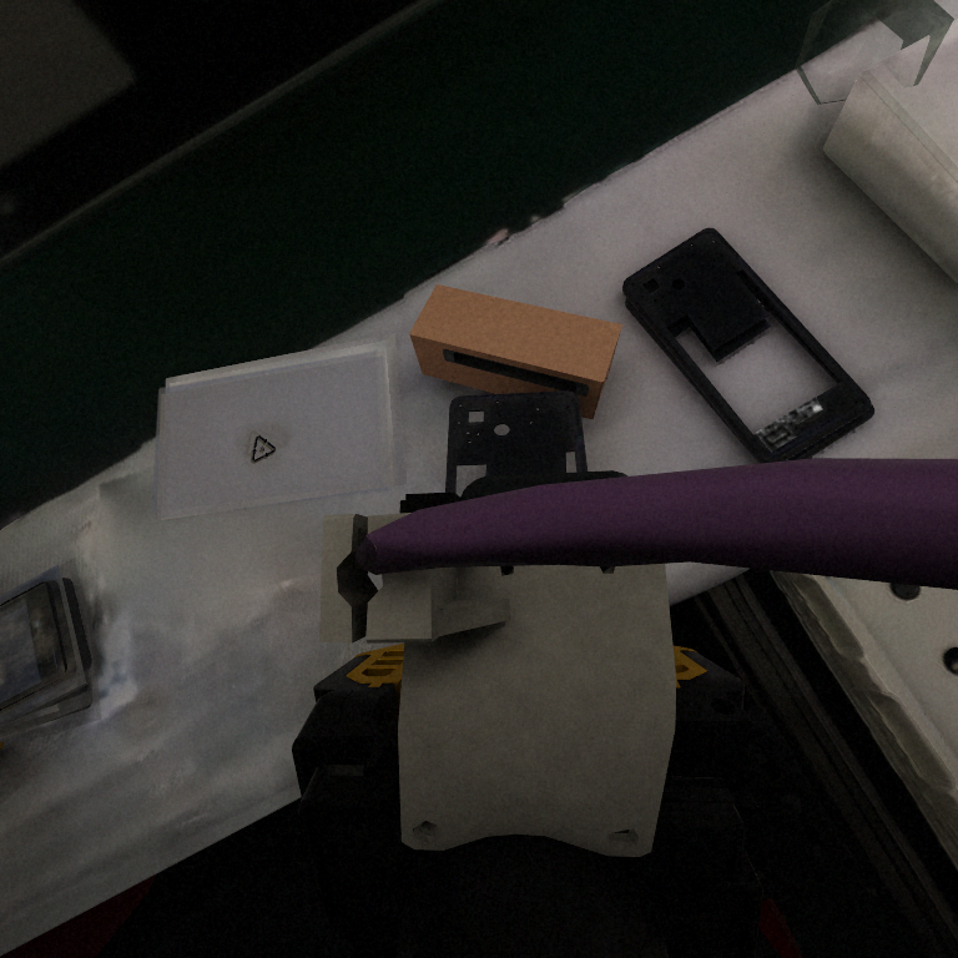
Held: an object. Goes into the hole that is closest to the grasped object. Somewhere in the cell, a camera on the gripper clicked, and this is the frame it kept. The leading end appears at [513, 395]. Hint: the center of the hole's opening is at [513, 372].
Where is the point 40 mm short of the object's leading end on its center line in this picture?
[515, 453]
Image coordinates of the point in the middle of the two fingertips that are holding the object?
[521, 646]
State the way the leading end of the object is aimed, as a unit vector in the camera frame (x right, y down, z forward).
[0.01, -0.89, 0.46]
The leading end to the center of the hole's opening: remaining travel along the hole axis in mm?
15.8 mm
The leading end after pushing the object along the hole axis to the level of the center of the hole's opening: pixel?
[522, 374]
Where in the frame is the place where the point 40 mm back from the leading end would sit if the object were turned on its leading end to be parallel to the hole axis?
[489, 452]
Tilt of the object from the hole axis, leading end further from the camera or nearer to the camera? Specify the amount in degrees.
Further, 9°
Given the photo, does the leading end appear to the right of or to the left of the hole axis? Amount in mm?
Right, 5.6 mm
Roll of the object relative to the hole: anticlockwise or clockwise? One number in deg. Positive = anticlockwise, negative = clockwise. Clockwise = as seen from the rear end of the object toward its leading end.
1
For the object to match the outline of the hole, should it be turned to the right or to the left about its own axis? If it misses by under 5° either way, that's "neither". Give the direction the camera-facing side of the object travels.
neither
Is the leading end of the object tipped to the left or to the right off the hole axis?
Left
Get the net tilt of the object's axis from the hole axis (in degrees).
21°
